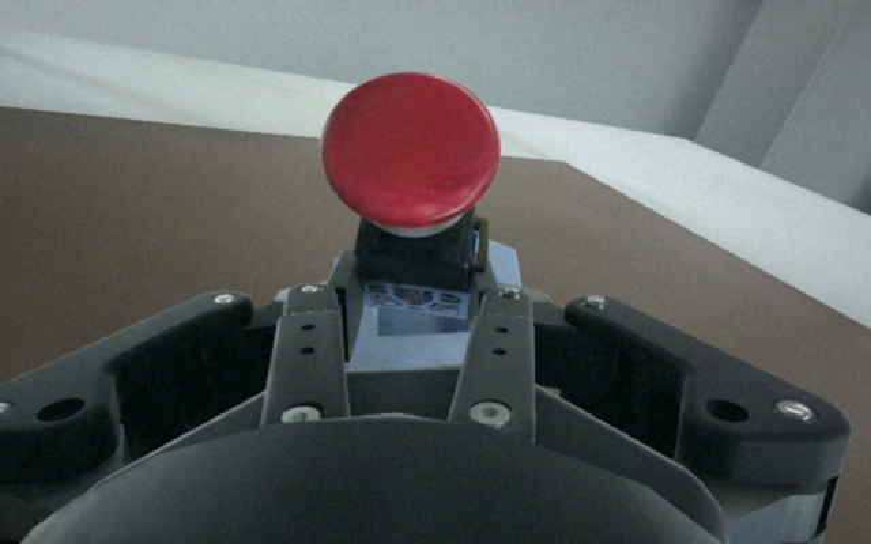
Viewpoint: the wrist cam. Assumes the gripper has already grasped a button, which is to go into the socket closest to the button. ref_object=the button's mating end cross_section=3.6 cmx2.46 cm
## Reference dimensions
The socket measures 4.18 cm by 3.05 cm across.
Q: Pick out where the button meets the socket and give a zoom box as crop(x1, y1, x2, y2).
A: crop(240, 30, 660, 450)
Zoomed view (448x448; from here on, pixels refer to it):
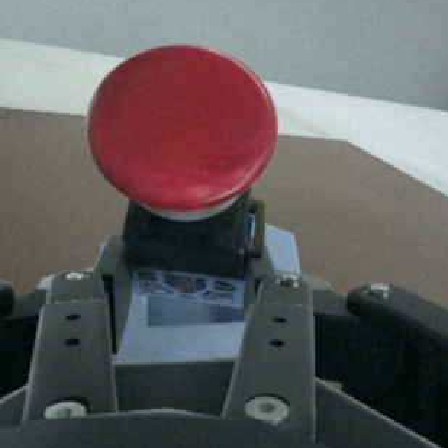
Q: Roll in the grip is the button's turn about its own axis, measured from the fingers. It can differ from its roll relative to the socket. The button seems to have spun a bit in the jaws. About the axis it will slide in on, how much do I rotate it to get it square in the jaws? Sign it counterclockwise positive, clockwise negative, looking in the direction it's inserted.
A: 10°
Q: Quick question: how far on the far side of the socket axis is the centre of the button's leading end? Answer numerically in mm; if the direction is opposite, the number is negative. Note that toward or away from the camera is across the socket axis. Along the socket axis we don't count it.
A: -3.3
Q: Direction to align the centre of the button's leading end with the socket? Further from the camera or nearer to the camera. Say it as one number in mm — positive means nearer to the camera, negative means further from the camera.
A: -3.3
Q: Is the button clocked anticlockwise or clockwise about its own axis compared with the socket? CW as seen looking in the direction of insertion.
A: clockwise
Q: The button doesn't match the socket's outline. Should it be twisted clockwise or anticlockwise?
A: anticlockwise
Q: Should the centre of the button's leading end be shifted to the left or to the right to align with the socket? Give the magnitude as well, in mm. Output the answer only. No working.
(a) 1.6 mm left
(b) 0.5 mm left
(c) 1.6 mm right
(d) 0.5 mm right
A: c
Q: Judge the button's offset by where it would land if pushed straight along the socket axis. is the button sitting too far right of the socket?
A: no
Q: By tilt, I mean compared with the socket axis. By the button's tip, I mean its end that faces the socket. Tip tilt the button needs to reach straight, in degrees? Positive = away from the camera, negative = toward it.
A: -10°
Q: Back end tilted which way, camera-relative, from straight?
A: Toward the camera.
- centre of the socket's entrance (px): (199, 285)
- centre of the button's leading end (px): (192, 270)
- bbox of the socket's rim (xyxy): [139, 247, 262, 327]
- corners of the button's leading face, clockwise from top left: (146, 233), (250, 246), (242, 309), (133, 295)
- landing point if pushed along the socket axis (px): (195, 294)
